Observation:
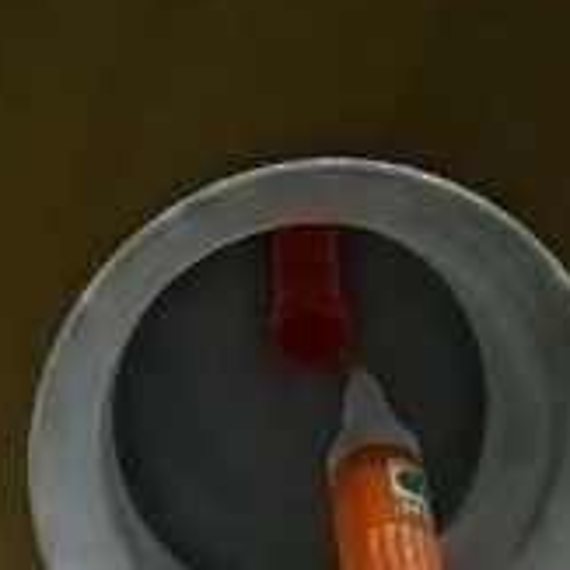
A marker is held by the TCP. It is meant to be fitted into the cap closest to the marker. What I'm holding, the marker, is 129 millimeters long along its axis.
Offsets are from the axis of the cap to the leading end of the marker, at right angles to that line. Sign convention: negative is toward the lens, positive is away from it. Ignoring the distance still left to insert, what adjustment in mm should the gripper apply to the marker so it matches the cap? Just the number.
-1.5
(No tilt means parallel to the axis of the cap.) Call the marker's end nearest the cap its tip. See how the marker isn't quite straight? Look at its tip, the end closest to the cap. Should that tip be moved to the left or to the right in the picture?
Right
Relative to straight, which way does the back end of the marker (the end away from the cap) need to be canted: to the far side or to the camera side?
Far side
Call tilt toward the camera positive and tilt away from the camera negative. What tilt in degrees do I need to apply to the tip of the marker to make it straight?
+9°
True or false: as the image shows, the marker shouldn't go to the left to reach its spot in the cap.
False
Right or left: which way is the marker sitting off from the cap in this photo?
right
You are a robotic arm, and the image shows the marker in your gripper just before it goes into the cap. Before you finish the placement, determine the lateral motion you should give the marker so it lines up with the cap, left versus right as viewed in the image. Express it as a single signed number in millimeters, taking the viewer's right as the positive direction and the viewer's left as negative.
-8.6 mm
